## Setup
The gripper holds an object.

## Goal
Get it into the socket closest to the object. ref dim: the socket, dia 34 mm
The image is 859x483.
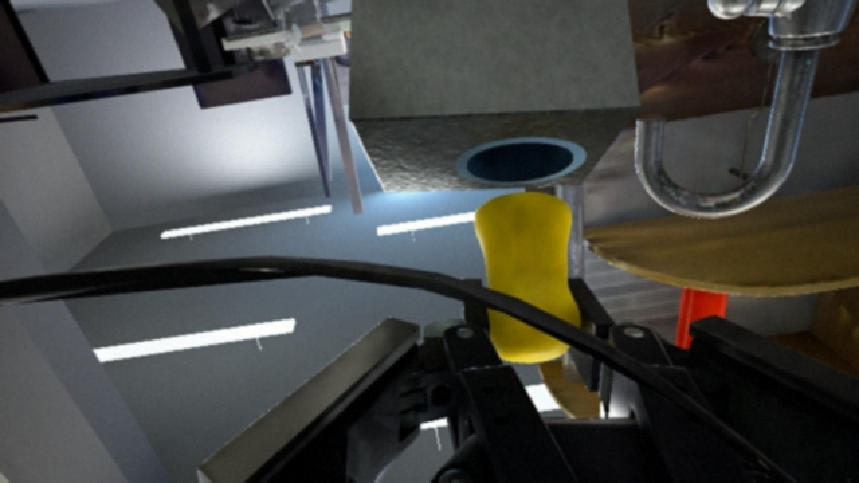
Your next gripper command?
Tilt the object's back end 9° farther from the camera, pivoting on its leading end. Shift the object 16.3 mm closer to the camera. Then guide it straight in.
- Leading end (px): x=520, y=211
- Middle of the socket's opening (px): x=518, y=164
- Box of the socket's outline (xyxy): [466, 142, 573, 182]
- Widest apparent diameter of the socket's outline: 107 px
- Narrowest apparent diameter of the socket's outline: 39 px
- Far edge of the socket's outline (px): x=519, y=181
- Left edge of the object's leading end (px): x=473, y=215
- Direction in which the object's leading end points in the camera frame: [0.01, -0.93, 0.37]
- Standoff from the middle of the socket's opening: 11.4 mm
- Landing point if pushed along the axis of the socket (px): x=519, y=180
